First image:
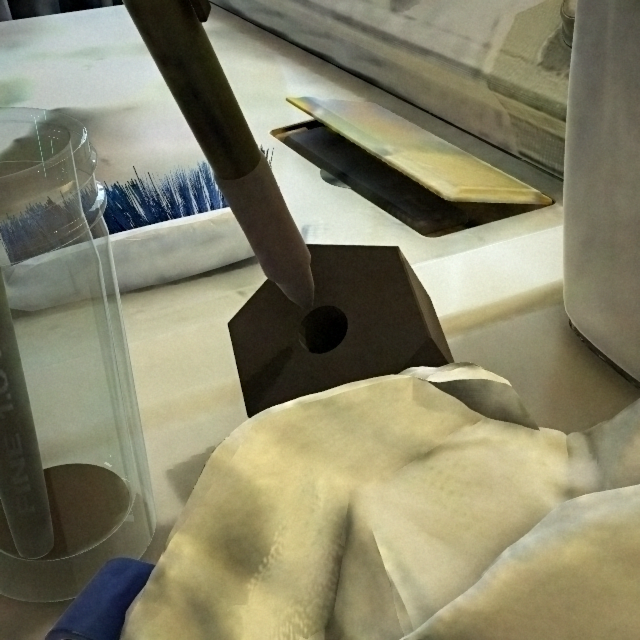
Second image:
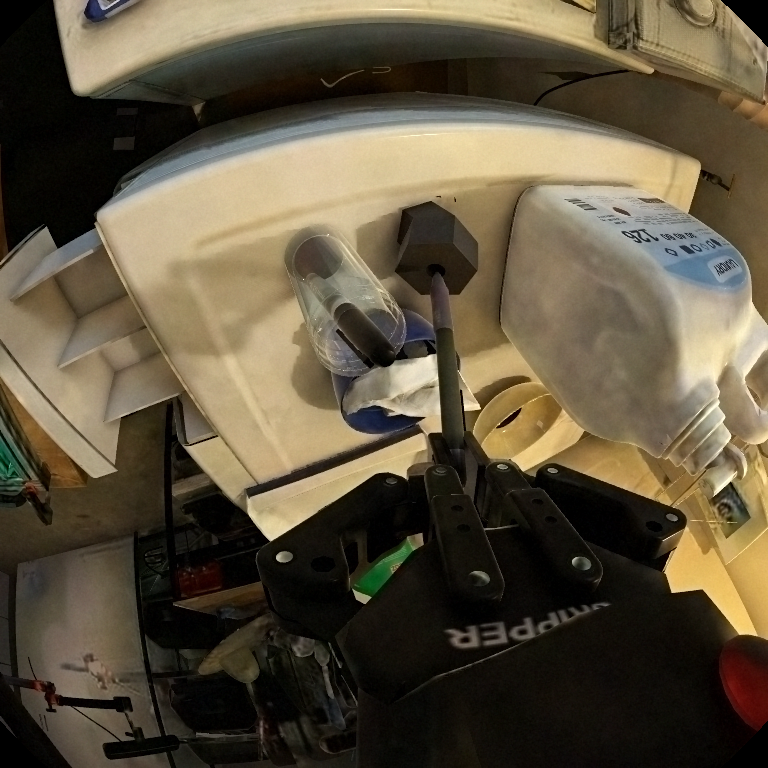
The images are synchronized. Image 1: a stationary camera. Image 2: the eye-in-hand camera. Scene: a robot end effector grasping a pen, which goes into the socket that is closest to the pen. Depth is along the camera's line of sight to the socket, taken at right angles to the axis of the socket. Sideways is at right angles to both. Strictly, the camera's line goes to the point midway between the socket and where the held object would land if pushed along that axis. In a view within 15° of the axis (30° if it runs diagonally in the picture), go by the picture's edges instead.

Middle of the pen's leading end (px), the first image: (307, 304)
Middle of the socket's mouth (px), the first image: (322, 329)
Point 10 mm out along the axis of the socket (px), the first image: (306, 310)
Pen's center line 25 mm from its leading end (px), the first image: (274, 237)
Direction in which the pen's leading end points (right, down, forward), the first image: [0.28, 0.57, 0.77]
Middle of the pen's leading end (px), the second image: (436, 273)
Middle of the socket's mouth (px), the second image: (435, 270)
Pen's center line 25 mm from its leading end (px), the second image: (440, 302)
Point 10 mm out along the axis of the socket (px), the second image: (434, 281)
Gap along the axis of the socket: 5.9 mm
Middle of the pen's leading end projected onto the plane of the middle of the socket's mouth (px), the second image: (437, 266)
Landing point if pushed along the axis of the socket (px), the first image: (317, 316)

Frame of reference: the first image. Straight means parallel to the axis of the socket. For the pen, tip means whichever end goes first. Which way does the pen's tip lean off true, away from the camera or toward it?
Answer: Toward

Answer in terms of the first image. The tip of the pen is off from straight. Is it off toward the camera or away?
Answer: toward

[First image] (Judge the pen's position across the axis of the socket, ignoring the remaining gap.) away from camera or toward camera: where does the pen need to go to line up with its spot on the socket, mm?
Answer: toward camera, 4.0 mm

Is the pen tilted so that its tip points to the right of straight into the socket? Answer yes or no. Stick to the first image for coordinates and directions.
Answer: no

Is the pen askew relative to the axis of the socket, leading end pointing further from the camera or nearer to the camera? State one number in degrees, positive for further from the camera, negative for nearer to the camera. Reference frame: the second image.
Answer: 3

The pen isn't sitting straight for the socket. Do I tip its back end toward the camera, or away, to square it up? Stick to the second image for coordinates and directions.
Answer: Away

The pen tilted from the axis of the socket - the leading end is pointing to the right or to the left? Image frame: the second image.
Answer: Left
